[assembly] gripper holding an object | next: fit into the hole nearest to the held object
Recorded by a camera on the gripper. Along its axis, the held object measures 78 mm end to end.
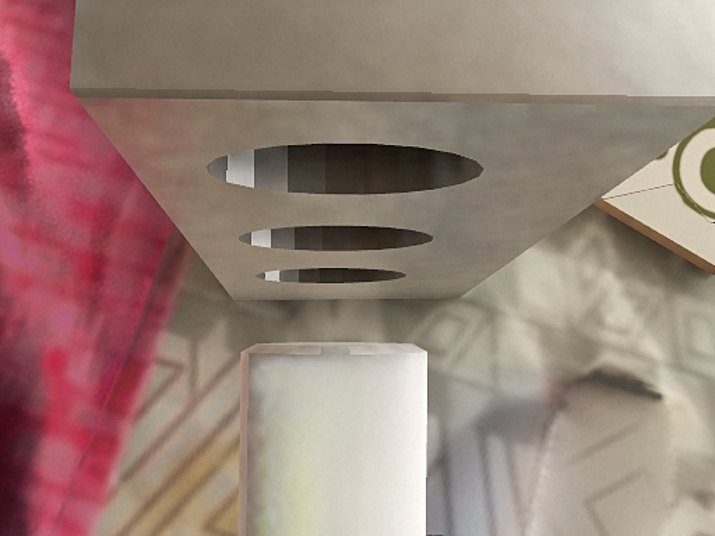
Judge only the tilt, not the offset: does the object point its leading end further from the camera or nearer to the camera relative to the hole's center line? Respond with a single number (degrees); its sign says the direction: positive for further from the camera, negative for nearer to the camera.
-10

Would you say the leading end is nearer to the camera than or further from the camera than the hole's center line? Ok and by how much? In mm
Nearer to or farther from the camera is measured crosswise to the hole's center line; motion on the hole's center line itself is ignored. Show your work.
Leading end at (335, 342), hole at (336, 239)
Gap along the axis ≈ 13.8 mm
Pushed straight in, it lands at (334, 243)
Its miss has a component of 4.2 px further from the camera
Scale that way ≈ 1.75 px/mm
Offset = 4.2 / 1.75 = 2.4 mm
Final answer: further, 2.4 mm

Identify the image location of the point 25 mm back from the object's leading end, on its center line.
(333, 527)

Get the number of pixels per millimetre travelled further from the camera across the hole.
1.8

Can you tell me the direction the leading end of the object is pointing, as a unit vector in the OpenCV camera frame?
[0.01, -1.00, 0.02]

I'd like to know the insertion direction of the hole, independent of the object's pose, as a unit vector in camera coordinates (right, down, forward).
[-0.02, -0.98, 0.20]
